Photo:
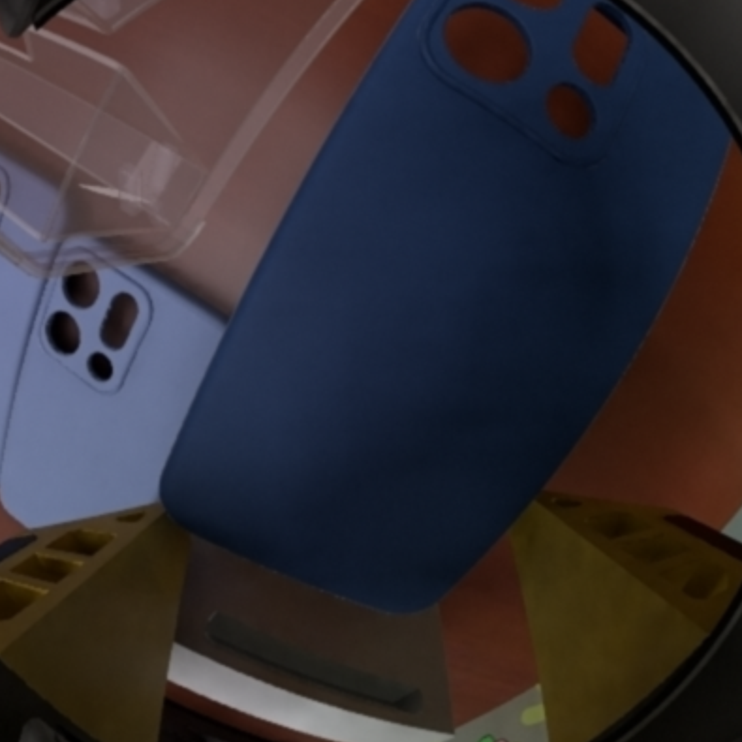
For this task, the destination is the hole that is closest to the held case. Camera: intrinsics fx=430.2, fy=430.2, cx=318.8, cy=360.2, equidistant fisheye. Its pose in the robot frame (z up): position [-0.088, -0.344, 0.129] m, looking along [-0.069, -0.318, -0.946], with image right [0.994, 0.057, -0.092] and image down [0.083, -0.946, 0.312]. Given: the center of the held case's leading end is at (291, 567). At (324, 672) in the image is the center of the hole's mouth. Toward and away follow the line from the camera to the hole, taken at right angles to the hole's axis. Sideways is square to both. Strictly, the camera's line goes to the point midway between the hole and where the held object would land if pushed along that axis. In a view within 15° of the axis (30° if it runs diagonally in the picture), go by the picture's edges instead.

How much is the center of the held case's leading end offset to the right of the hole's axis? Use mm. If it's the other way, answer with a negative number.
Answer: -27.4
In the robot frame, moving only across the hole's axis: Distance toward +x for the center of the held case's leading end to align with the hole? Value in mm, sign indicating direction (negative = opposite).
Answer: 25.0
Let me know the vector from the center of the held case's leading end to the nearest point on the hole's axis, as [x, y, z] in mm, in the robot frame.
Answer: [25.0, -13.4, 6.1]
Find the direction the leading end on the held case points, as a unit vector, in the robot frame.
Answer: [-0.42, -0.90, 0.03]
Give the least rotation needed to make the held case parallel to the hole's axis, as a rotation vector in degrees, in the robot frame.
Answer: [2, -1, -3]
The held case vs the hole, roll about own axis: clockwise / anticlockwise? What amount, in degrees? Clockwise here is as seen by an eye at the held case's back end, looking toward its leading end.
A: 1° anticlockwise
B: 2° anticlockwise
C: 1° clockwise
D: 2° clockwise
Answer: B
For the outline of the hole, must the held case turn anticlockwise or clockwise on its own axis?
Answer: clockwise
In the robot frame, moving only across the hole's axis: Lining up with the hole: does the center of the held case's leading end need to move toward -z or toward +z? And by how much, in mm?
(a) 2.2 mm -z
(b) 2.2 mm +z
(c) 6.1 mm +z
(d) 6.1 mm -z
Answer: c
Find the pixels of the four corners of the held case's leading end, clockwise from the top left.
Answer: (179, 500), (395, 593), (398, 621), (166, 525)
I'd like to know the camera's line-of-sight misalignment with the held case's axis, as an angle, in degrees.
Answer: 48
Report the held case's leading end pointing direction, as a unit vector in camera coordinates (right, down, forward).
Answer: [-0.48, 0.83, 0.29]
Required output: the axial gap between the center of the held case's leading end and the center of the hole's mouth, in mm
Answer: 29.2
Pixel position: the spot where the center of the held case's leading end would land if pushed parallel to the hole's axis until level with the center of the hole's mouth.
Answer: (241, 620)
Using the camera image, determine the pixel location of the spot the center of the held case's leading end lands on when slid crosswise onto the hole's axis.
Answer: (386, 628)
